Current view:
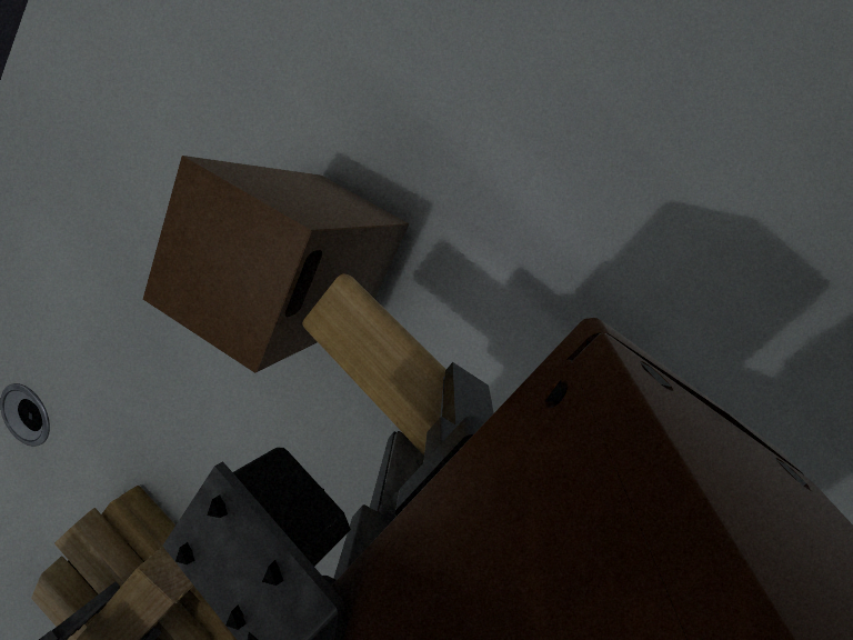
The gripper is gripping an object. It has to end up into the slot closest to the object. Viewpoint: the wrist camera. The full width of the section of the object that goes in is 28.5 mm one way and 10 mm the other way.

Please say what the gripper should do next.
Swing the object's back end 13.2° up in the image and 4.9° away from the camera, pivoting on its leading end. Twist it 10.2° counterclockwise, as seen from its back end. Move the object 0.8 mm up in the image and 2.7 mm toward the camera. Then guide it straight in.
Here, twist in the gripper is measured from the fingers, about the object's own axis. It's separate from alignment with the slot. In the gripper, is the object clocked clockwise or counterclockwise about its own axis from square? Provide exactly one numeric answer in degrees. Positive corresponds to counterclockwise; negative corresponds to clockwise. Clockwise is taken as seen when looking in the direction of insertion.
-10.5
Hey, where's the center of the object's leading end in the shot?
(325, 299)
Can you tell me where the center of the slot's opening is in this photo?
(303, 284)
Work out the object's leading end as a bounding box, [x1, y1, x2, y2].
[301, 272, 348, 324]
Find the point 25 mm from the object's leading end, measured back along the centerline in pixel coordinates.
(365, 341)
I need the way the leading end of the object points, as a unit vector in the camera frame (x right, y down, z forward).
[-0.70, -0.67, 0.26]
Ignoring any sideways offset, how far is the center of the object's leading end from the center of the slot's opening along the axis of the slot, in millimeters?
10.1 mm
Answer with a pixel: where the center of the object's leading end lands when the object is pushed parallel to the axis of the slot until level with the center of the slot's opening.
(305, 287)
